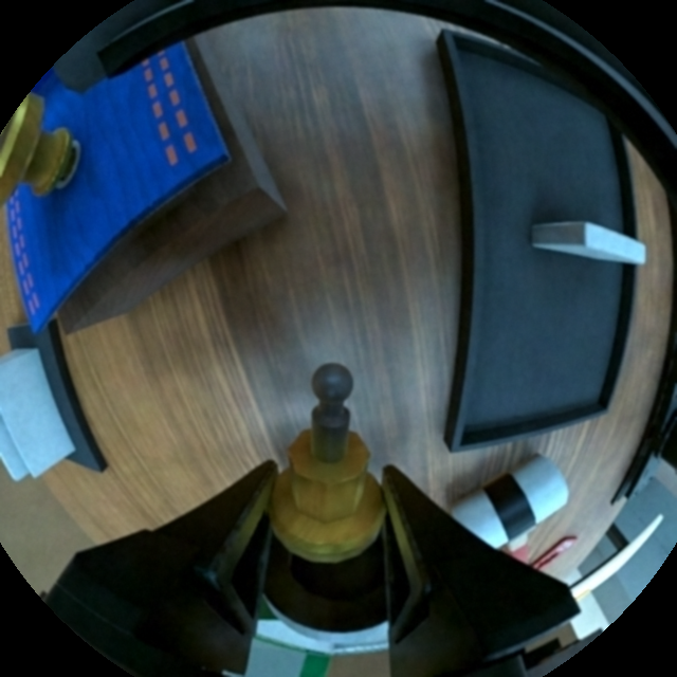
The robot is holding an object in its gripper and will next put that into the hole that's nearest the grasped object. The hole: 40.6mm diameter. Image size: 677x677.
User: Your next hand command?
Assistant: Swing the object's back end 9° away from the camera, pivoting on its leading end. Move the object 6 mm right and 4 mm towards the camera. Then guide it straight in.

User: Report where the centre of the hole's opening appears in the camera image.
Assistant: [339, 556]

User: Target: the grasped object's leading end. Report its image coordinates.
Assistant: [326, 512]

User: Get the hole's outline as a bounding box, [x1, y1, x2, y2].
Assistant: [288, 519, 391, 600]

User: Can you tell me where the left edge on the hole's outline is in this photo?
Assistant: [288, 552]

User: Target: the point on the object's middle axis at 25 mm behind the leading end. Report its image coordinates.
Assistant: [328, 471]

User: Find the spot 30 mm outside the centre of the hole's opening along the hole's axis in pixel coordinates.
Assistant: [343, 516]

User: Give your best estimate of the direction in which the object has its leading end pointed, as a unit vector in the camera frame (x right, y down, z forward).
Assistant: [-0.05, 0.90, 0.42]

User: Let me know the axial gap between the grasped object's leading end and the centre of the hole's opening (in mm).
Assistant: 27

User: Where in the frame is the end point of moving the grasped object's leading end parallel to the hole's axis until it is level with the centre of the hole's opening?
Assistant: [325, 548]
